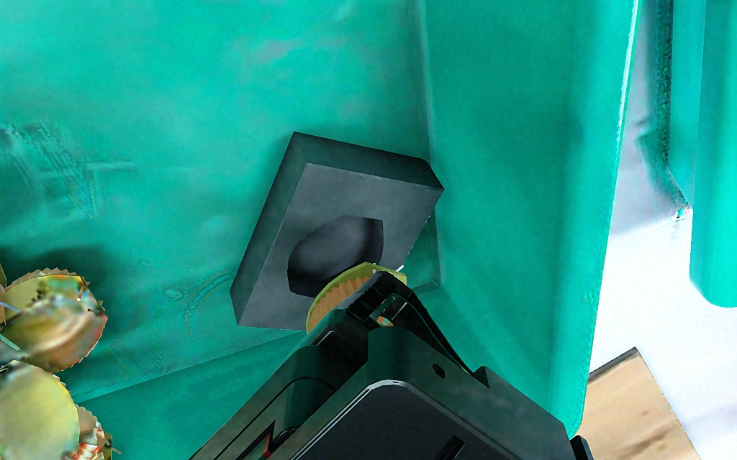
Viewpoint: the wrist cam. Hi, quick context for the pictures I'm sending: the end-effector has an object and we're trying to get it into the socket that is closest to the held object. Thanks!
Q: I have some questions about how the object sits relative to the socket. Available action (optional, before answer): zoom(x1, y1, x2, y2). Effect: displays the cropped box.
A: zoom(190, 150, 440, 400)
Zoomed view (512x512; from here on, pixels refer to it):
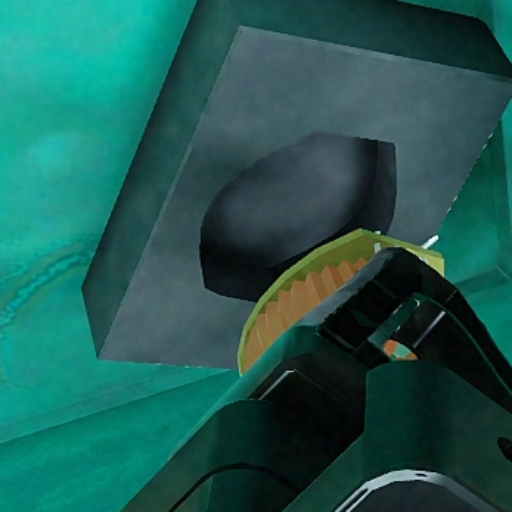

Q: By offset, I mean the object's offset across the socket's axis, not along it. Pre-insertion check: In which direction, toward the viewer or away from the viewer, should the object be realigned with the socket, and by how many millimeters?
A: Toward the viewer, 2 mm

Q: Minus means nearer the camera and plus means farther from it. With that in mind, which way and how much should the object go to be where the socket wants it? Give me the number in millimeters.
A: -2 mm
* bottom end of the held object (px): (339, 315)
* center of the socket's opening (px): (299, 223)
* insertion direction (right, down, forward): [-0.30, -0.63, 0.72]
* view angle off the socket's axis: 45°
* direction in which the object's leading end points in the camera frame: [-0.29, -0.62, 0.73]
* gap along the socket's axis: 19 mm
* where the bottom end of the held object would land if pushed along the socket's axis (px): (306, 231)
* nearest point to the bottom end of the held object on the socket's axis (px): (332, 307)
